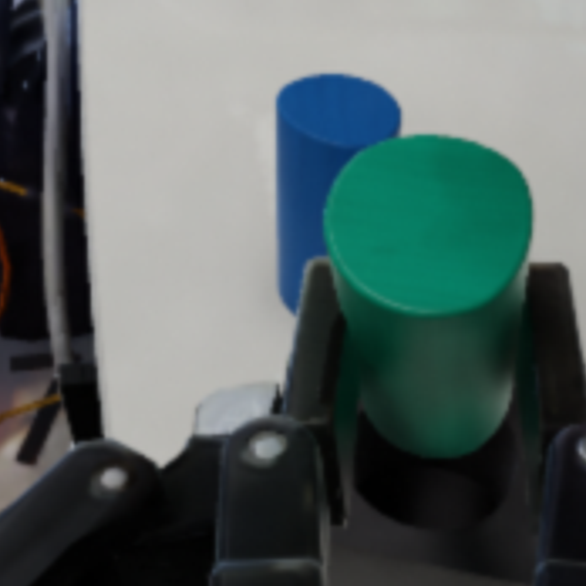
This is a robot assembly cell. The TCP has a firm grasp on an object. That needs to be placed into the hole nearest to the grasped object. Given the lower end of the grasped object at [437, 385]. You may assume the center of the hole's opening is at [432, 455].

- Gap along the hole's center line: 16 mm
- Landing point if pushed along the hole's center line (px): [430, 438]
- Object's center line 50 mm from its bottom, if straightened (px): [464, 170]
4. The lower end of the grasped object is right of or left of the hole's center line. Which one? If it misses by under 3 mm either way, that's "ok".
ok
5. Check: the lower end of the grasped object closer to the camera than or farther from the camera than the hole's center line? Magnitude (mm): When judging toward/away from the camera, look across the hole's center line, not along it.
Farther, 4 mm
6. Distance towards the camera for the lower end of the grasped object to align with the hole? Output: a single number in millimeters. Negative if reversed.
+4
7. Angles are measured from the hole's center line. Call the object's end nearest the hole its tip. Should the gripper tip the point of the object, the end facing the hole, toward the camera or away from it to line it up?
Toward the camera
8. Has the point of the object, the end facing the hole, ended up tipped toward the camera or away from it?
Away from it
